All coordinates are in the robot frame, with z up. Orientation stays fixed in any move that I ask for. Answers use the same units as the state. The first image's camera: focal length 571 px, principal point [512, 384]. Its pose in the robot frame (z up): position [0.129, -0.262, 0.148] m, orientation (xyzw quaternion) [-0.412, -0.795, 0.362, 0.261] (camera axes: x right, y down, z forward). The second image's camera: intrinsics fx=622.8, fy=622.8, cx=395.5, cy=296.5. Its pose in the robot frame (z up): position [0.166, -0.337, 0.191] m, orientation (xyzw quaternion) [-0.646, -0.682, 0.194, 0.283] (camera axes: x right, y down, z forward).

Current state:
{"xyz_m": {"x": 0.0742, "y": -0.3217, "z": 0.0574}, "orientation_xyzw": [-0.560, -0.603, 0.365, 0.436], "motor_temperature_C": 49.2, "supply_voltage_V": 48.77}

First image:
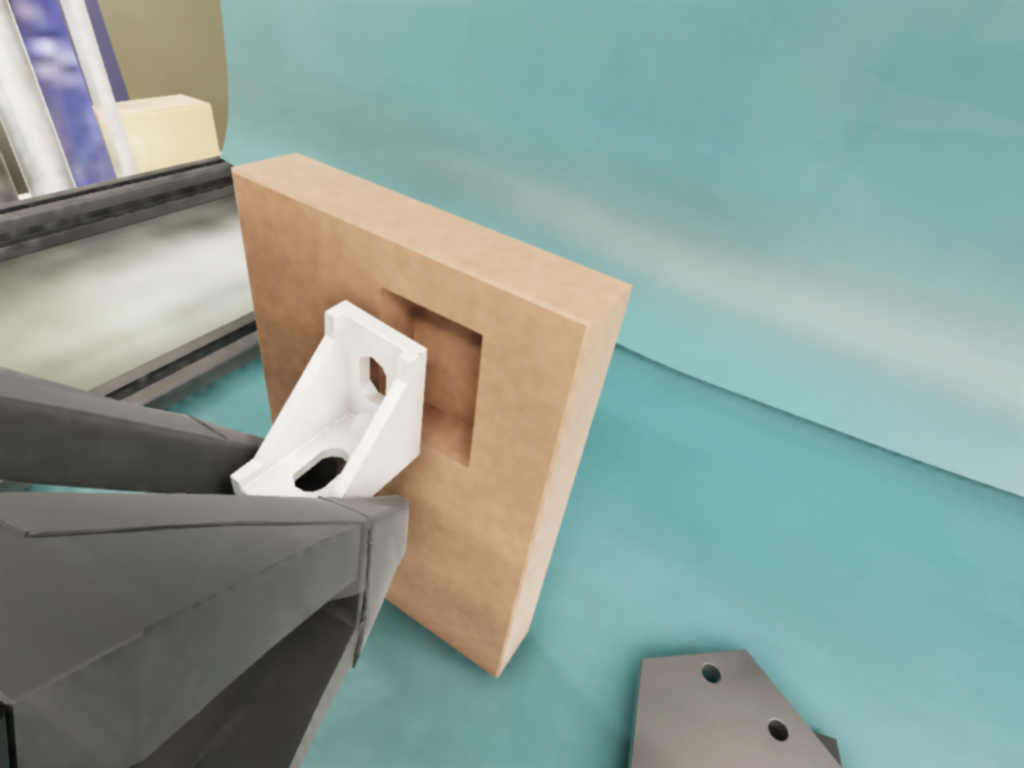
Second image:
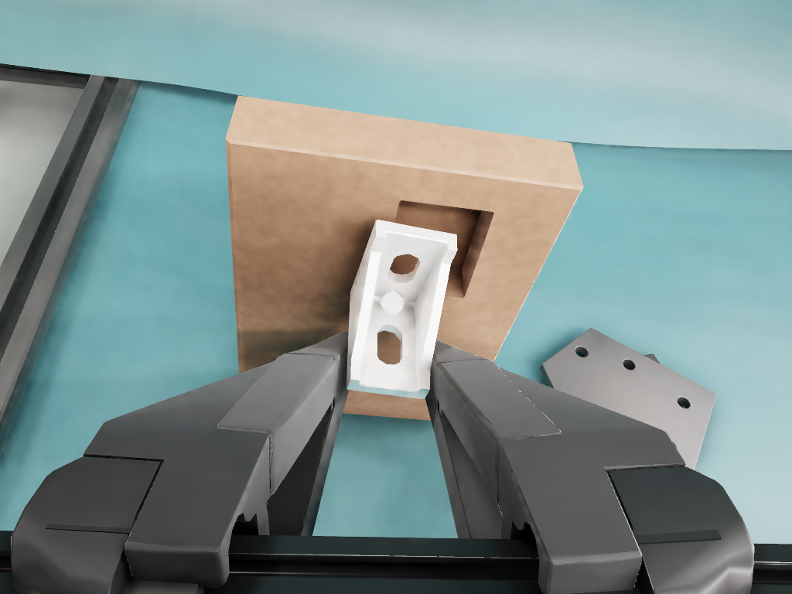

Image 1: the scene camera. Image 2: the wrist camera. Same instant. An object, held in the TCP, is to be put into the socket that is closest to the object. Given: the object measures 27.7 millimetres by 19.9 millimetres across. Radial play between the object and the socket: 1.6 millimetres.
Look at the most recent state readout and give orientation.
[-0.560, -0.603, 0.365, 0.436]

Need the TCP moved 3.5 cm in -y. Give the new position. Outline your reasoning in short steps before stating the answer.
Now at {"x": 0.0742, "y": -0.3217, "z": 0.0574}
Move by {"x": 0.0000, "y": -0.0350, "z": 0.0000}
x: 0.0742 + 0.0000 = 0.0742
y: -0.3217 - 0.0350 = -0.3567
z: 0.0574 + 0.0000 = 0.0574
Answer: {"x": 0.0742, "y": -0.3567, "z": 0.0574}

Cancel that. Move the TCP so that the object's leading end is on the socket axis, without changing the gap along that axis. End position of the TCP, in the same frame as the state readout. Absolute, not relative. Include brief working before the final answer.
Now at {"x": 0.0742, "y": -0.3217, "z": 0.0574}
Move by {"x": 0.0000, "y": 0.0075, "z": 0.0018}
x: 0.0742 + 0.0000 = 0.0742
y: -0.3217 + 0.0075 = -0.3142
z: 0.0574 + 0.0018 = 0.0592
Answer: {"x": 0.0742, "y": -0.3142, "z": 0.0592}
